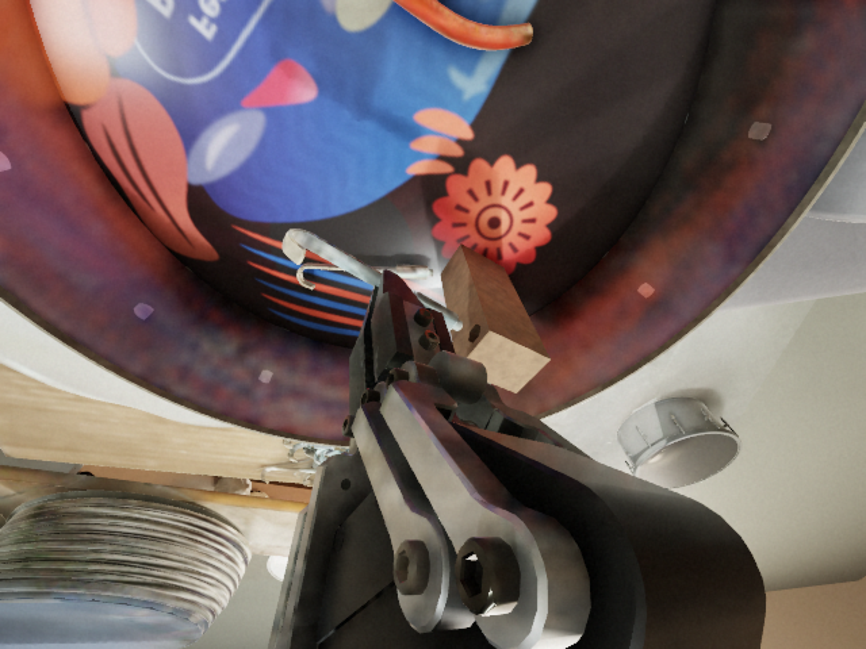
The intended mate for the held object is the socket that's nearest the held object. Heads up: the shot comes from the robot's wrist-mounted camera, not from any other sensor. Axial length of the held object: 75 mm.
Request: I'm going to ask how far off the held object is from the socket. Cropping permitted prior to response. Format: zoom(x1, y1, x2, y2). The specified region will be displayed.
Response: zoom(410, 240, 550, 380)
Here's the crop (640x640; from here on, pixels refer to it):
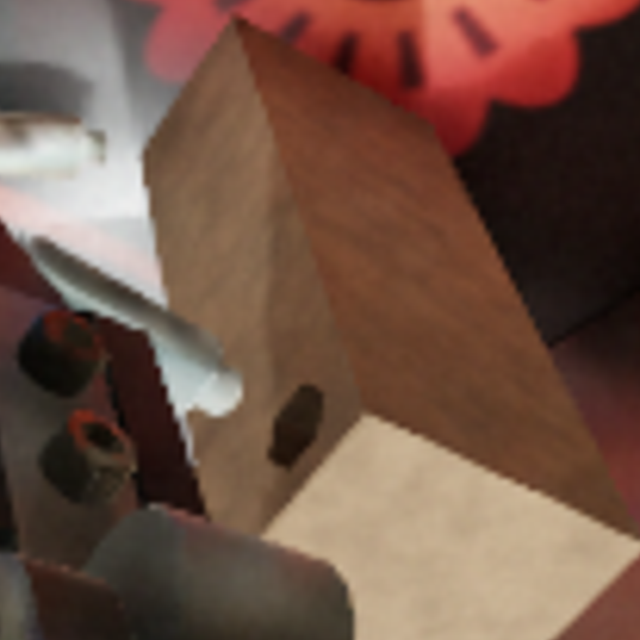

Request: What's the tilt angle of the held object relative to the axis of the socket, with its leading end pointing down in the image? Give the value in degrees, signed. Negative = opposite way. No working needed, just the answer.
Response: 4

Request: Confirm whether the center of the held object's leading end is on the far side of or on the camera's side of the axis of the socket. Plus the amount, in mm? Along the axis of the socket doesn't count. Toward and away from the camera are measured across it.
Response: camera's side, 6 mm

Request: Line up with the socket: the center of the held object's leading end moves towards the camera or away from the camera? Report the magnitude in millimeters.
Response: away, 6 mm

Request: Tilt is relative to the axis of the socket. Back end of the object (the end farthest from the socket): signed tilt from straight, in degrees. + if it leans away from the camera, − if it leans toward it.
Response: 8°

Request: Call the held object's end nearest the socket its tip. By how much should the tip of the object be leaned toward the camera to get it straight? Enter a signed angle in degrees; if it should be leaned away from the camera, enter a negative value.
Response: -8°

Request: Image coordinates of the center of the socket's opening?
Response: (295, 426)

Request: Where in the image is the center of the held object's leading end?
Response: (234, 397)

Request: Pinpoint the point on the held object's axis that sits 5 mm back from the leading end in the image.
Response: (188, 371)

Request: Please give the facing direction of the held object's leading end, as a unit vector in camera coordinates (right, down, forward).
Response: [0.85, 0.47, 0.22]

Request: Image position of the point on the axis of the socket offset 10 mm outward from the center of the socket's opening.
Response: (210, 386)

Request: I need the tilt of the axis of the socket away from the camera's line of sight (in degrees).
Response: 63°

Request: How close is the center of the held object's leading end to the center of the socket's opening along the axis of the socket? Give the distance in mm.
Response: 10 mm

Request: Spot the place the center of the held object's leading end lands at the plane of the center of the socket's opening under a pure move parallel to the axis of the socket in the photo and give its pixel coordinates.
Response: (324, 438)

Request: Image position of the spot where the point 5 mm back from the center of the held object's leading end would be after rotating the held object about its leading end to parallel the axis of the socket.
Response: (188, 376)

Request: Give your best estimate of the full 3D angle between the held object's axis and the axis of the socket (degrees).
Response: 9°
